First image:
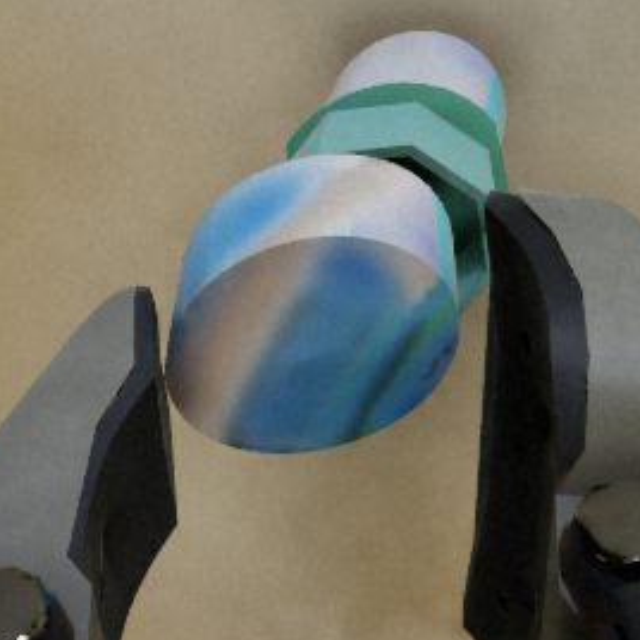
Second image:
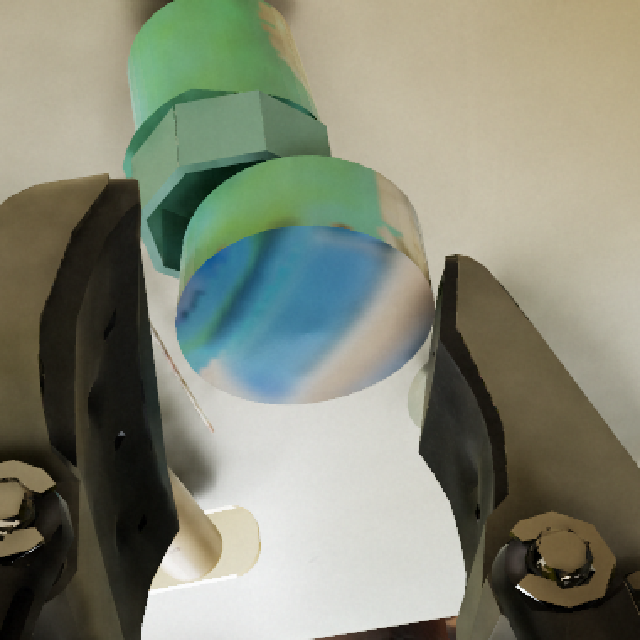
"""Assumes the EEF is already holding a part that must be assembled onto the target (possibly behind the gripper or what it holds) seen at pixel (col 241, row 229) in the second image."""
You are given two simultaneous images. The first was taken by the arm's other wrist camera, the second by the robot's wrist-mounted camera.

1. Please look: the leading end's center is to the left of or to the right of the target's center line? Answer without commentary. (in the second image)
right

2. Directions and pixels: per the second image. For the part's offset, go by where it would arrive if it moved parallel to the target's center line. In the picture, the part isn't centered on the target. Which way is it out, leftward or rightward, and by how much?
Rightward, 7.2 mm

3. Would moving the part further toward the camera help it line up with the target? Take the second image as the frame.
Yes

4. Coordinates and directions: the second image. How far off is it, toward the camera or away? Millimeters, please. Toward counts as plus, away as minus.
-1.1 mm

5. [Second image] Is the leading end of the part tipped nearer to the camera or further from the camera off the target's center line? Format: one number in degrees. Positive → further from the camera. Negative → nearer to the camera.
10

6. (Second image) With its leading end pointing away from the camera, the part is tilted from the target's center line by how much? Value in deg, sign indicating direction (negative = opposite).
10

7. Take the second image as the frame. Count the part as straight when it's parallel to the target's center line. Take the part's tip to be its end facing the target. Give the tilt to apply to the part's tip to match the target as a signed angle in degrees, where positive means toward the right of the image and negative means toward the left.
-7°

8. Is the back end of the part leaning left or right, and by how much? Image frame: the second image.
Left, 7°
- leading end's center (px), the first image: (316, 263)
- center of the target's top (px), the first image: (383, 247)
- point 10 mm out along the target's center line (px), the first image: (375, 295)
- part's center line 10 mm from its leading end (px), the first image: (318, 326)
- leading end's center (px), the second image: (300, 255)
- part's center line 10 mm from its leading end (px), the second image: (298, 309)
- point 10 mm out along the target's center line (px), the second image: (248, 290)
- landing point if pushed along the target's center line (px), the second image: (296, 227)
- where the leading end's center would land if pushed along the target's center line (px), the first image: (322, 241)
